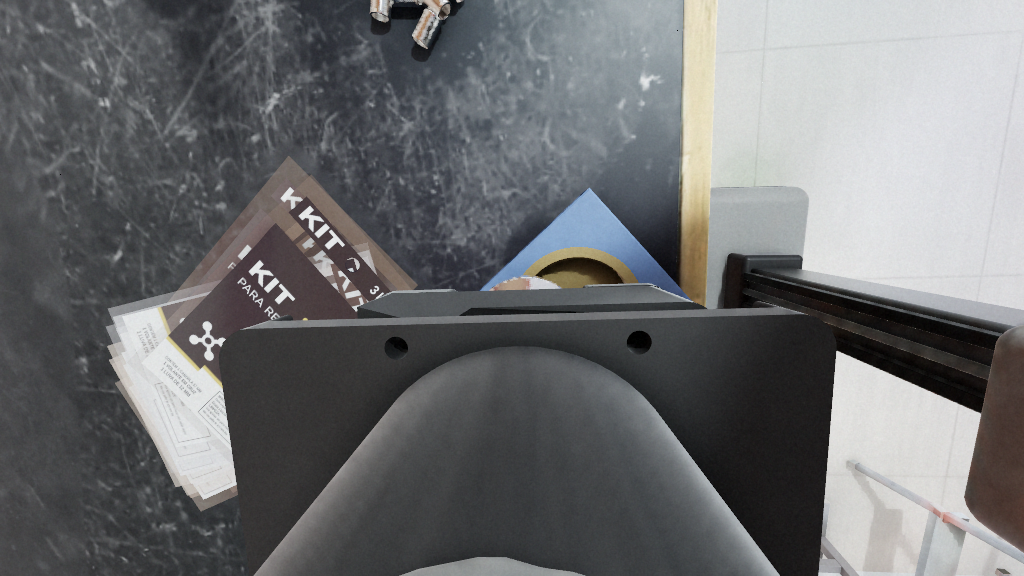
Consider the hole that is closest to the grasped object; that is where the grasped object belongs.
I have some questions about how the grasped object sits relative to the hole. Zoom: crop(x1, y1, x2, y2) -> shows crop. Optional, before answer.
crop(280, 120, 670, 510)
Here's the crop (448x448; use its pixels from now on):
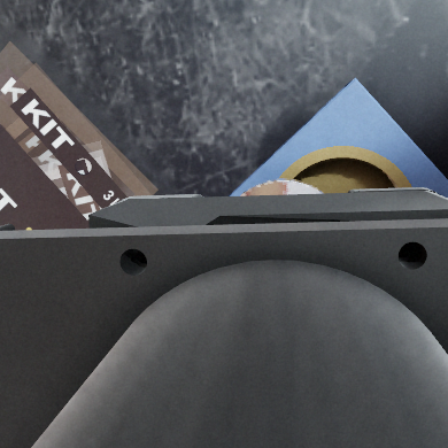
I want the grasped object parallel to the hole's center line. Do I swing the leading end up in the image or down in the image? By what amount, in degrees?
Up, 5°
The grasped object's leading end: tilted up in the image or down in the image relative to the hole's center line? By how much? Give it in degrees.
Down, 5°
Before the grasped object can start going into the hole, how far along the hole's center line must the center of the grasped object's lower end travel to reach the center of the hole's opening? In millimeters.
Unclear from nearly end-on: roughly 4 to 26 mm. A side view would help.
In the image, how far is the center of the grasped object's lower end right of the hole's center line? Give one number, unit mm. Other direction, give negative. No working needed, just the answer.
-26.8
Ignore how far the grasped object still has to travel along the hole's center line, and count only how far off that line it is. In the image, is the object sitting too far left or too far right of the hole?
Left
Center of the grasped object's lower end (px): (283, 242)
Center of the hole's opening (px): (341, 223)
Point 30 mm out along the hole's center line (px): (347, 240)
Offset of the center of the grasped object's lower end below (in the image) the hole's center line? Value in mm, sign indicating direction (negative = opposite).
+4.8
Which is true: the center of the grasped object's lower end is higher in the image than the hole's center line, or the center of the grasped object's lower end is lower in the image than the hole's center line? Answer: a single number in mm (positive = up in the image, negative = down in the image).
-4.8
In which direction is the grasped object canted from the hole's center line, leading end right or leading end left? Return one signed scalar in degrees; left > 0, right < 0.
+1
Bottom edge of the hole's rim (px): (339, 285)
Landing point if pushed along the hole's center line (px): (284, 231)
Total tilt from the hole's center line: 5°
